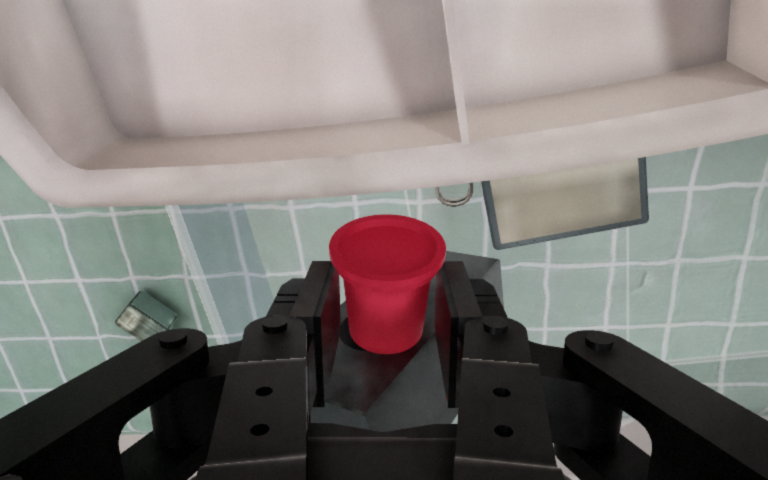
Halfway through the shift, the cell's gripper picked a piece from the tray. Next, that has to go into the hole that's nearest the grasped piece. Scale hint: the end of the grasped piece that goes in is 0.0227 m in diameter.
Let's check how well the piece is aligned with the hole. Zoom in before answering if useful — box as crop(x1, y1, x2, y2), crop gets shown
crop(270, 160, 530, 420)
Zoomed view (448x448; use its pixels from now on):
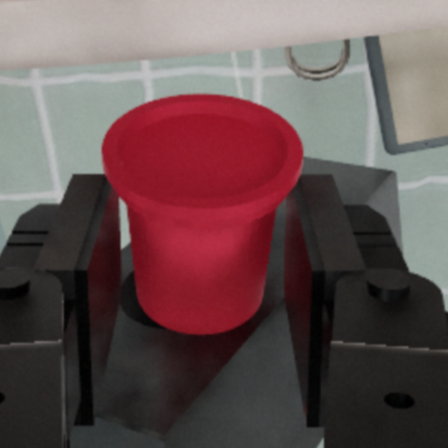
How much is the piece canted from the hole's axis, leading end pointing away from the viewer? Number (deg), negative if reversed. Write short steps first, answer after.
If it were straight, the piece would be seen about 55° from end-on
It's seen about 47° from end-on
Its tail end leans 55 - 47 = 8° toward the viewer, so its leading end points away from the viewer
Answer: 8
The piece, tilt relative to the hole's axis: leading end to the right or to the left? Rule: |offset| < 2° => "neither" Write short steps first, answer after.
Leading end at (199, 297)
30 mm back along its center line: (202, 148)
If it were straight, that would be at (168, 136)
The difference has a component of 30.2 px to the right
At about 6.68 px/mm, that's 30.2 / 6.68 = 4.5 mm
Its tail end leans asin(4.5 / 30) = 9° that way, so its leading end points to the left
Answer: Left
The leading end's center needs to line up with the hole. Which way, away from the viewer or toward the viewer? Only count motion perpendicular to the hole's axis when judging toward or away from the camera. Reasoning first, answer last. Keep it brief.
Leading end at (199, 297), hole at (187, 285)
Gap along the axis ≈ 2.0 mm
Pushed straight in, it lands at (201, 307)
Its miss has a component of 24.6 px toward the viewer
Scale that way ≈ 3.43 px/mm
Offset = 24.6 / 3.43 = 7.2 mm
Answer: Away
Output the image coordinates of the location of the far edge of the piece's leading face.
(193, 258)
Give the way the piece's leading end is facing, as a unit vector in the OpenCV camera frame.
[-0.01, 0.83, 0.56]
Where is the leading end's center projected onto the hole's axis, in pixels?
(185, 275)
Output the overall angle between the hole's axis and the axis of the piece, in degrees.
12°
